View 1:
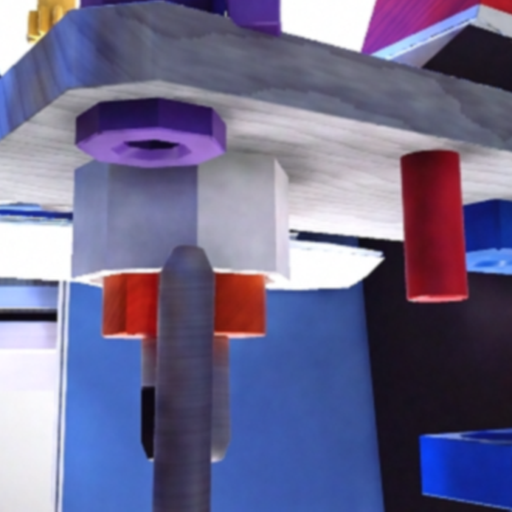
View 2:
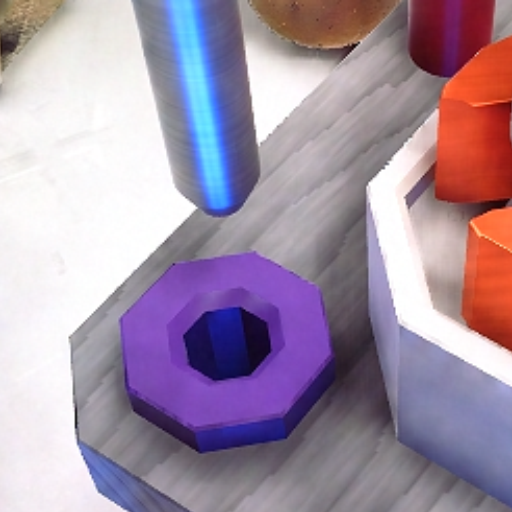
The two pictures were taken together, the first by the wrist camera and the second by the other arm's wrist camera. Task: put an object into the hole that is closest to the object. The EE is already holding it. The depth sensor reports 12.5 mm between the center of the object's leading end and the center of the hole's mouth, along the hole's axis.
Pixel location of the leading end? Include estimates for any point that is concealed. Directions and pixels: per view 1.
(188, 246)
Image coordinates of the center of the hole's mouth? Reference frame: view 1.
(151, 150)
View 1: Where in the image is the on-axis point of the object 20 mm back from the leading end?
(183, 408)
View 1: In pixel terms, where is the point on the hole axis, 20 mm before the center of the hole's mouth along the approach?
(149, 306)
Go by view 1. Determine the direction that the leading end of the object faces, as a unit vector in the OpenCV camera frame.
[0.01, -0.98, 0.19]
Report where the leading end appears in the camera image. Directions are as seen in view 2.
(221, 199)
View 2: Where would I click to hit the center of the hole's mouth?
(225, 335)
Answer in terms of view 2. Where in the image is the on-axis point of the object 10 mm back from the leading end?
(205, 112)
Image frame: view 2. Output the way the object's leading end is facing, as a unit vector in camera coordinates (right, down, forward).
[-0.02, 0.52, 0.85]
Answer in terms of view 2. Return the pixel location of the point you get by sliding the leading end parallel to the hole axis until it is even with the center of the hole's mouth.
(237, 291)
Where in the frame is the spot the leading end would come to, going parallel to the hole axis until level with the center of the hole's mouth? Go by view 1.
(188, 151)
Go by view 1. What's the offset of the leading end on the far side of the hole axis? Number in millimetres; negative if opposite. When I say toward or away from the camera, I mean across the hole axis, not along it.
0.2
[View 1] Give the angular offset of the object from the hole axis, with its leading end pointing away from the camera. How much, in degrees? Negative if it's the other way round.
-0.2
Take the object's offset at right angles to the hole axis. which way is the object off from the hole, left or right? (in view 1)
right
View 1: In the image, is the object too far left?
No
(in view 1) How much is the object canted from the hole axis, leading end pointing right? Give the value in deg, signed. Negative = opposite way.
1.2
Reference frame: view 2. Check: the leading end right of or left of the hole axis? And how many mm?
1.7 mm right
